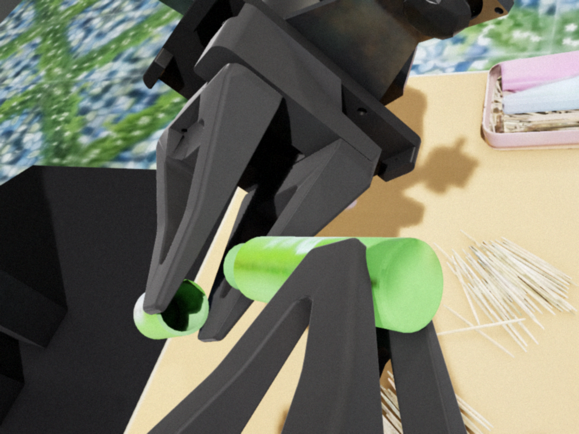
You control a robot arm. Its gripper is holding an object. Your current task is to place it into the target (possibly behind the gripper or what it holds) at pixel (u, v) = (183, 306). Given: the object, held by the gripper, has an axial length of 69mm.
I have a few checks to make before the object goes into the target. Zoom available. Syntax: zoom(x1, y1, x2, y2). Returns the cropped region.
zoom(150, 180, 350, 380)
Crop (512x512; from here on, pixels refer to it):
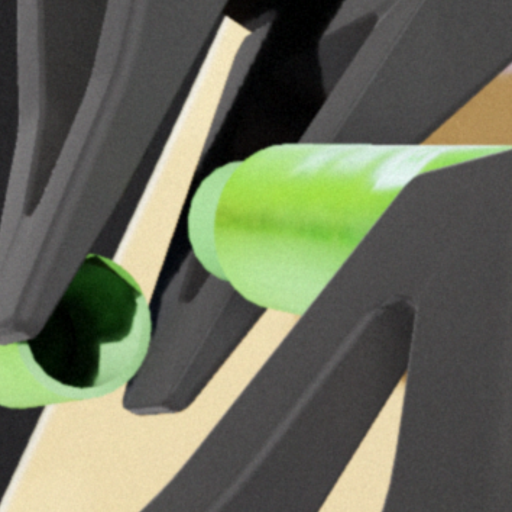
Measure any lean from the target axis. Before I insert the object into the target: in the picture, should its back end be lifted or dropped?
Lifted
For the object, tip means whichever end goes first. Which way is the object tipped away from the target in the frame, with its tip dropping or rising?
rising
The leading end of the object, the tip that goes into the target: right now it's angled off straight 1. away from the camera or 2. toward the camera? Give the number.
1
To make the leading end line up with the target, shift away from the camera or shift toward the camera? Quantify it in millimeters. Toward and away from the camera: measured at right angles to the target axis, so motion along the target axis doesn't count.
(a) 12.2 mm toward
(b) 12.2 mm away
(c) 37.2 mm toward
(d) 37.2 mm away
a
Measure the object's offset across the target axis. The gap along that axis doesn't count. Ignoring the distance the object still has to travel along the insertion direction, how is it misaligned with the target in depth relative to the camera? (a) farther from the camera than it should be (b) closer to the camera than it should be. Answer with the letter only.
a
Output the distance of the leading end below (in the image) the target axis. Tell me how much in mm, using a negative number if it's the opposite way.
-6.6
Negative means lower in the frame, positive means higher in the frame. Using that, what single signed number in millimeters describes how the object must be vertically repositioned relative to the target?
-6.6 mm
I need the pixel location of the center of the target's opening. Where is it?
(84, 325)
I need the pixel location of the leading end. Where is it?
(242, 221)
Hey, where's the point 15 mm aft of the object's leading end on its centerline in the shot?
(308, 228)
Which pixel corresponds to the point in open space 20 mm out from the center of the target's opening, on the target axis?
(149, 308)
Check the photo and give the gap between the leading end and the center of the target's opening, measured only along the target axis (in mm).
25.6
